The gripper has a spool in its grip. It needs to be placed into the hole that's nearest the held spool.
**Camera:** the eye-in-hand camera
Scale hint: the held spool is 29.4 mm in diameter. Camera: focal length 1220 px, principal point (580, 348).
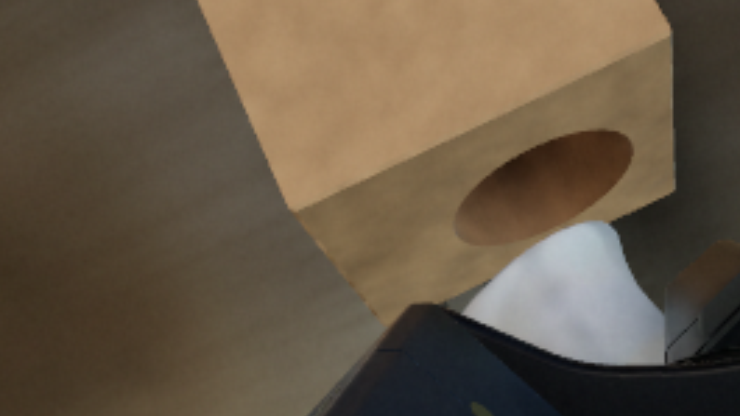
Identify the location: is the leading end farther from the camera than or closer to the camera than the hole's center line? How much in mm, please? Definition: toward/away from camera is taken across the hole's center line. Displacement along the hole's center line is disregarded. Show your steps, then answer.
Leading end at (527, 298), hole at (544, 190)
Gap along the axis ≈ 20.8 mm
Pushed straight in, it lands at (465, 171)
Its miss has a component of 52.5 px closer to the camera
Scale that way ≈ 2.95 px/mm
Offset = 52.5 / 2.95 = 17.8 mm
Answer: Closer, 17.8 mm
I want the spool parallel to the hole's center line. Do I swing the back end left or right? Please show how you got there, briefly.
Leading end at (527, 298)
10 mm back along its center line: (574, 353)
If it were straight, that would be at (559, 363)
The difference has a component of 18.3 px right
At about 7.63 px/mm, that's 18.3 / 7.63 = 2.4 mm
Its back end leans asin(2.4 / 10) = 14° that way, so its leading end points left
Answer: Left
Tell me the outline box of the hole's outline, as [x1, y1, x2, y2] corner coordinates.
[453, 129, 633, 246]
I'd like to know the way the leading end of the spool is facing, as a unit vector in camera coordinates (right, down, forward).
[-0.63, -0.72, 0.28]
